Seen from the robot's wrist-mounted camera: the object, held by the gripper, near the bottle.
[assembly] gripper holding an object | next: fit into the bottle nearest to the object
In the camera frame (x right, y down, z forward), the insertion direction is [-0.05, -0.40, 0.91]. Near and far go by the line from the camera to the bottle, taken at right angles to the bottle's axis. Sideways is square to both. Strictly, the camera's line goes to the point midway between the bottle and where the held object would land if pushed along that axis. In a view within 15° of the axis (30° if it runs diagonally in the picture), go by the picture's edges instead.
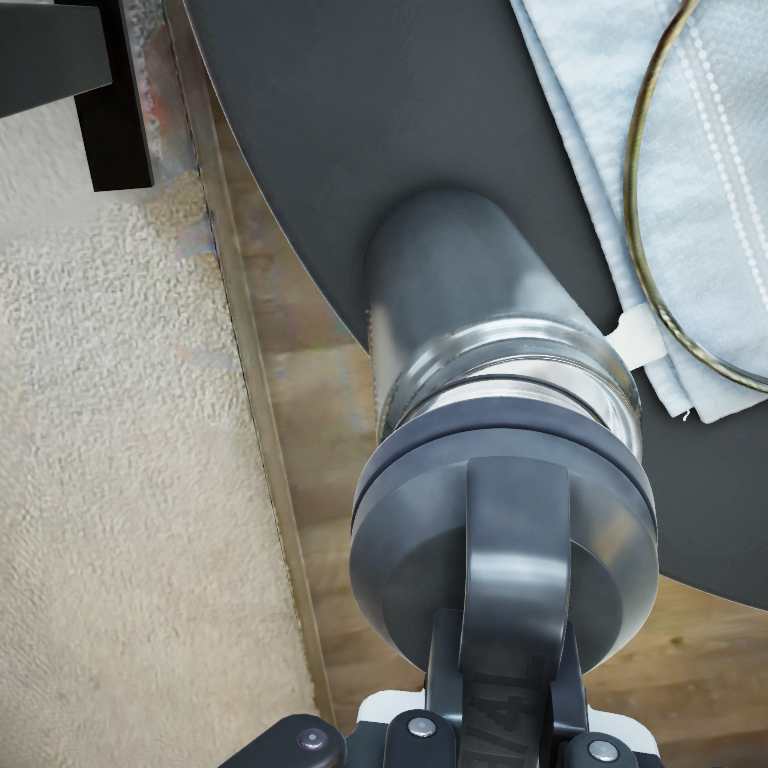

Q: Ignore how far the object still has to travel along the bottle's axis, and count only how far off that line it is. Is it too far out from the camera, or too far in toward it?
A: Too far in toward the camera, 6.7 mm.

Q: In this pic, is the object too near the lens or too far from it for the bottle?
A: Too near

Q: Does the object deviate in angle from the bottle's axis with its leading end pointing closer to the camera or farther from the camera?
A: Closer

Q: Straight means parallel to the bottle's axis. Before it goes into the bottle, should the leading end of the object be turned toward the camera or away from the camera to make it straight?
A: away

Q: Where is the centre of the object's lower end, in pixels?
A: (500, 472)

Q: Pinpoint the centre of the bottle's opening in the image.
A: (521, 467)

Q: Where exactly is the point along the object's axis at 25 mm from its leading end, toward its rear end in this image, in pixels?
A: (500, 528)

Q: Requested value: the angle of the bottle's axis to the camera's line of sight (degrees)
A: 32

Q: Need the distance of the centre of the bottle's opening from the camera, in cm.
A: 26.0 cm

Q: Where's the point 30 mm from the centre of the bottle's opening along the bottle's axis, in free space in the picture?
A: (543, 522)

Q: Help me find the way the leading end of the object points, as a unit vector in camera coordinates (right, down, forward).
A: [0.12, -0.51, 0.85]

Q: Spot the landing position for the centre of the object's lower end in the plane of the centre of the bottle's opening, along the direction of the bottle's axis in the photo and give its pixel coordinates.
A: (494, 456)
